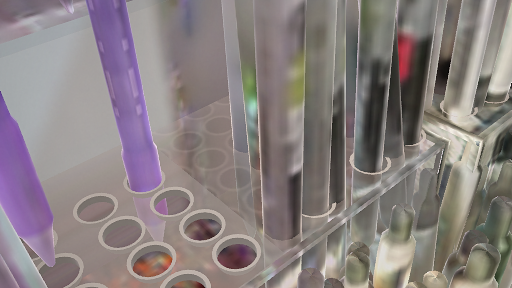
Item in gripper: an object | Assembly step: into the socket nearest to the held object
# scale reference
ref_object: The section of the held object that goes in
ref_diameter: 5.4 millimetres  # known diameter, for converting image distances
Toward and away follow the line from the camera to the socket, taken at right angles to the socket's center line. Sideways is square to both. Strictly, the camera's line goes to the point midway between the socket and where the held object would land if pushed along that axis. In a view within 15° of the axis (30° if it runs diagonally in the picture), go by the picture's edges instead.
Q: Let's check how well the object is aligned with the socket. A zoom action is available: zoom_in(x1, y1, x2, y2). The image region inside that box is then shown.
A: zoom_in(0, 138, 150, 288)
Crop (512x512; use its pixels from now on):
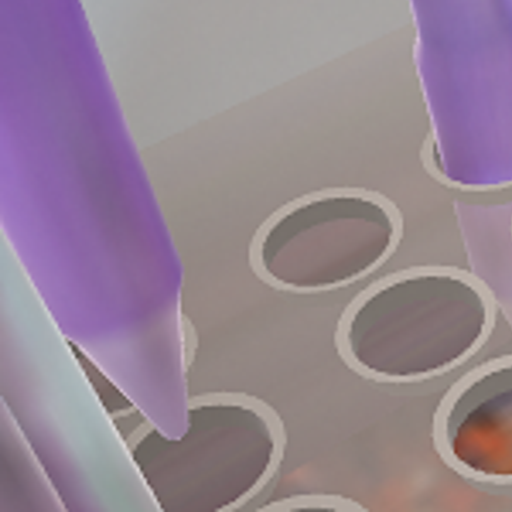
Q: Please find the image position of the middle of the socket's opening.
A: (198, 458)
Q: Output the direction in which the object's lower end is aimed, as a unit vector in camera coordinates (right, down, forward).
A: [0.11, 0.84, 0.53]
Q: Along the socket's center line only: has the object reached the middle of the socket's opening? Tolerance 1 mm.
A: yes
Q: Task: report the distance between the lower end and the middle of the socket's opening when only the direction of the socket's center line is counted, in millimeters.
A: 0.7 mm
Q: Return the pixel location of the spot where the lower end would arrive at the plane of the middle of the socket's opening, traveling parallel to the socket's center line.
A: (182, 445)
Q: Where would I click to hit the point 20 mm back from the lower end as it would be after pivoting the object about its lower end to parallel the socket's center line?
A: (108, 261)
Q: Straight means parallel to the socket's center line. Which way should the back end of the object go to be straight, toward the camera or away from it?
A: Toward the camera, by 6°.
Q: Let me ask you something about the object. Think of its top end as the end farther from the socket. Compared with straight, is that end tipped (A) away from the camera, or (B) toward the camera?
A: A
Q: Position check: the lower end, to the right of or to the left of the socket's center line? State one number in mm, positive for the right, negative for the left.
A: -0.7
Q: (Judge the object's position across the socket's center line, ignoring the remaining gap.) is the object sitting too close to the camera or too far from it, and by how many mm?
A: too far from the camera, 2.0 mm
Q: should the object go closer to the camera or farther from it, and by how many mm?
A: closer to the camera, 2.0 mm
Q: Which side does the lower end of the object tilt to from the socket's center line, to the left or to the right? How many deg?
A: right, 1°
